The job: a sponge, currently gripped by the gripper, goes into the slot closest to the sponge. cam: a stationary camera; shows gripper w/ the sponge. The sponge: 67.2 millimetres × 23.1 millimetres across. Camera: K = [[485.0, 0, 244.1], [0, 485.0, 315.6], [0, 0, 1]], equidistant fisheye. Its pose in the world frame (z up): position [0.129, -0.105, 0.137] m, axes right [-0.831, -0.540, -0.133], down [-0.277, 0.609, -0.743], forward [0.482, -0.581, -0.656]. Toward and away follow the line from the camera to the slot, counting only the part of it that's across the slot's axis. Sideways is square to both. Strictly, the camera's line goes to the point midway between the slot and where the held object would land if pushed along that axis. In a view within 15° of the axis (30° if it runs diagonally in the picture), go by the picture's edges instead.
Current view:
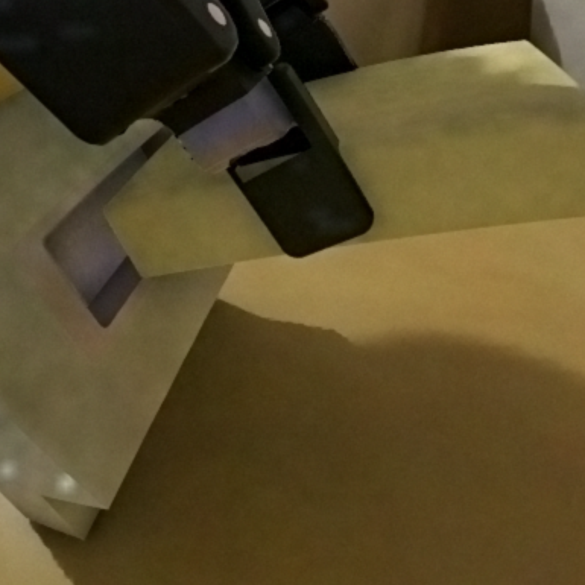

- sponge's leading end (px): (168, 184)
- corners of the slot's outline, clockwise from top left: (39, 240), (170, 120), (207, 190), (105, 331)
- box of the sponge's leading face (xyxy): [97, 113, 217, 281]
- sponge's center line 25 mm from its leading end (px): (241, 165)
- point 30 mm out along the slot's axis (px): (229, 180)
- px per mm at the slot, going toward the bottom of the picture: 3.5
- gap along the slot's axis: 2.0 mm
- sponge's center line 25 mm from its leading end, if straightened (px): (238, 161)
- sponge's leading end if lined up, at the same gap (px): (145, 207)
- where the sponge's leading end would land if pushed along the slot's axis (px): (164, 186)
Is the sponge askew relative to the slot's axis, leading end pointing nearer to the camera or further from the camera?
nearer
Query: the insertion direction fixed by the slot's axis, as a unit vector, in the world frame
[0.92, 0.26, -0.29]
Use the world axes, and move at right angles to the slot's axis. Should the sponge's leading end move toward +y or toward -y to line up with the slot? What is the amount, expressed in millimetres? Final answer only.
14.7 mm +y
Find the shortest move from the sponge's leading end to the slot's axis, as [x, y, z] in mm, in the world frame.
[-3.9, 14.7, 0.6]
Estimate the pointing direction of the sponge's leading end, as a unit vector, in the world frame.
[0.93, 0.28, -0.24]
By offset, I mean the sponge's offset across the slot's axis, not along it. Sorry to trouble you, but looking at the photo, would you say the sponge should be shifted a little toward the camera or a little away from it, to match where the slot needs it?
toward
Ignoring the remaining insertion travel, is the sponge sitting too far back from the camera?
Yes.
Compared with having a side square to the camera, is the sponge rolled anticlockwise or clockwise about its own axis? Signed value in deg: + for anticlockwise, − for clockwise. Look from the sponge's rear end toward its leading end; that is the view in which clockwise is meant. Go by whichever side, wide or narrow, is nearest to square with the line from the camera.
21
